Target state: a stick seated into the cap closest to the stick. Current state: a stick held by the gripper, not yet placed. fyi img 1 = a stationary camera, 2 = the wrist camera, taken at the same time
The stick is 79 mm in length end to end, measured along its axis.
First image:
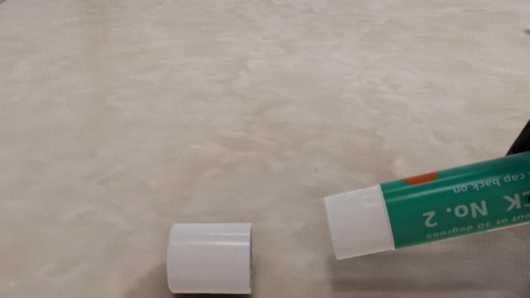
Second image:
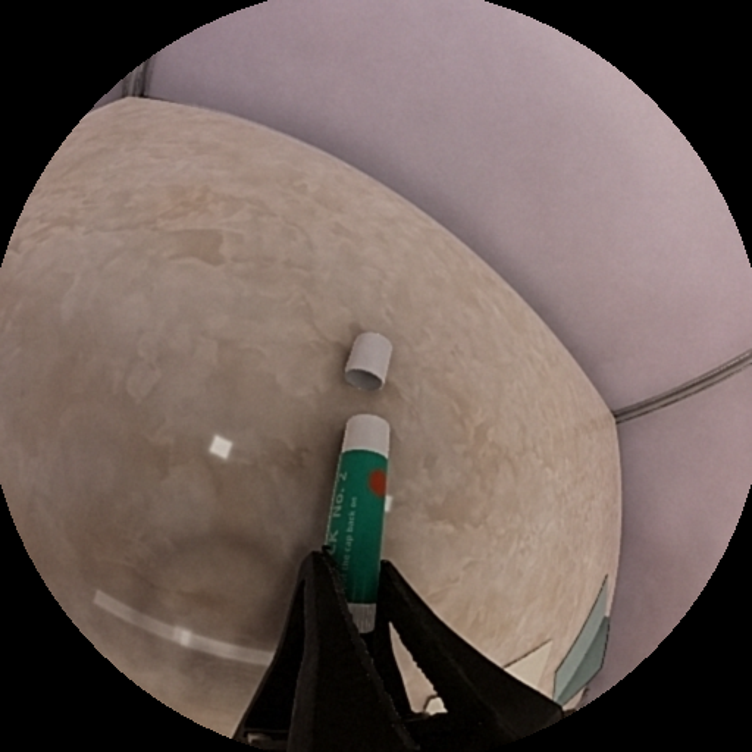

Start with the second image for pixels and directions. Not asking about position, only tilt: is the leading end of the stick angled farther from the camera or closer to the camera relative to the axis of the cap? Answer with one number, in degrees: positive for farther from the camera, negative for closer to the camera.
13
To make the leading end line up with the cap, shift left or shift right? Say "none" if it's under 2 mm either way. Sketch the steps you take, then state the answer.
Leading end at (368, 426), cap at (363, 380)
Gap along the axis ≈ 22.3 mm
Pushed straight in, it lands at (379, 381)
Its miss has a component of 16.2 px right
Scale that way ≈ 2.17 px/mm
Offset = 16.2 / 2.17 = 7.5 mm
So: Left
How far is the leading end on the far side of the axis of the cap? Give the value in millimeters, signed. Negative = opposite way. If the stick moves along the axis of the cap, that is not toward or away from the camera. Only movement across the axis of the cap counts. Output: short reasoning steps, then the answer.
The second image: leading end at (368, 426), cap at (363, 380)
The first image: leading end at (330, 228), cap at (250, 258)
Let g be the gap along the axis, d the offset away from the second image's camera, and s the offset to the right in the second image
s ≈ 7.5 mm
In the second image it looks 17.7 mm out along the axis: 0.88 g + 0.48 d - 0.02 s = 17.7
In the first image it looks -8.3 mm across the axis (down is positive): 0.53 d - 0.85 s = -8.3
Solving: g = 22.3 mm, d = -3.6 mm
So: -3.6
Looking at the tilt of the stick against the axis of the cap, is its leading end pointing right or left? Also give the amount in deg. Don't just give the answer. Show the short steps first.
Leading end at (368, 426)
50 mm back along its center line: (353, 547)
If it were straight, that would be at (337, 544)
The difference has a component of 14.2 px right
At about 2.82 px/mm, that's 14.2 / 2.82 = 5.0 mm
Its tail end leans asin(5.0 / 50) = 6° that way, so its leading end points left
So: Left, 6°
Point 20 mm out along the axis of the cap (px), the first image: (322, 258)
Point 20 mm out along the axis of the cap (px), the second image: (352, 419)
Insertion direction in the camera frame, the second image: [0.22, -0.84, 0.50]
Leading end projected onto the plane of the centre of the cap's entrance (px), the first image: (251, 228)
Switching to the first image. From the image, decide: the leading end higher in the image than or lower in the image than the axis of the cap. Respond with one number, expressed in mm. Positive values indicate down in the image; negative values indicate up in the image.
-8.3
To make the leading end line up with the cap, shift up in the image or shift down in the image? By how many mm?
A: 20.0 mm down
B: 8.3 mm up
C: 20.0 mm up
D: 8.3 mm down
D
